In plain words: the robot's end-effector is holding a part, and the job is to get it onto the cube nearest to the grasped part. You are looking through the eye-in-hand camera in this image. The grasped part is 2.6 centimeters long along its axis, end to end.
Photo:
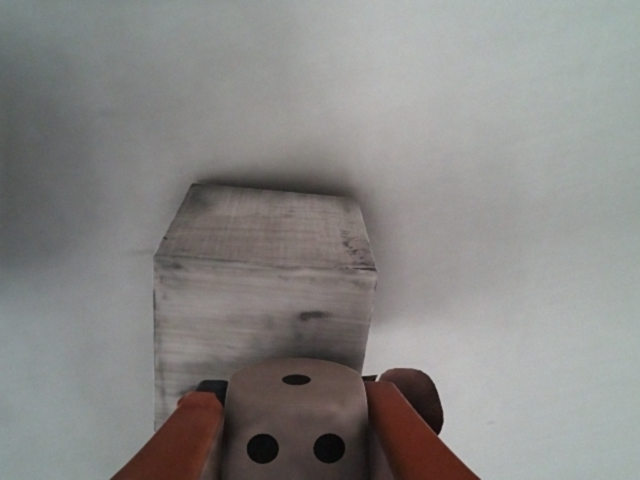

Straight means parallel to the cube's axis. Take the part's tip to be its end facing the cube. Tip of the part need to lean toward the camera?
Yes
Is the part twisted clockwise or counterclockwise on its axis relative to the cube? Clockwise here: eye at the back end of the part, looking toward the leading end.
counterclockwise
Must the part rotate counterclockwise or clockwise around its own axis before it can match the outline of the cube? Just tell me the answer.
clockwise
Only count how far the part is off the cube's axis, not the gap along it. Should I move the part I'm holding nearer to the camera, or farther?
I should move it nearer.
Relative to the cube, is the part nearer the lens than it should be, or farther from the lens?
Farther
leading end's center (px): (295, 414)
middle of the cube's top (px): (259, 358)
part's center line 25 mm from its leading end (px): (295, 475)
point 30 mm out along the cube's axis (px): (249, 456)
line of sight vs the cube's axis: 35°
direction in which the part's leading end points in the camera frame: [-0.04, -0.14, 0.99]
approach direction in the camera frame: [-0.04, -0.40, 0.92]
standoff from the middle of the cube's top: 9.3 mm
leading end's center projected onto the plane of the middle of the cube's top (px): (295, 387)
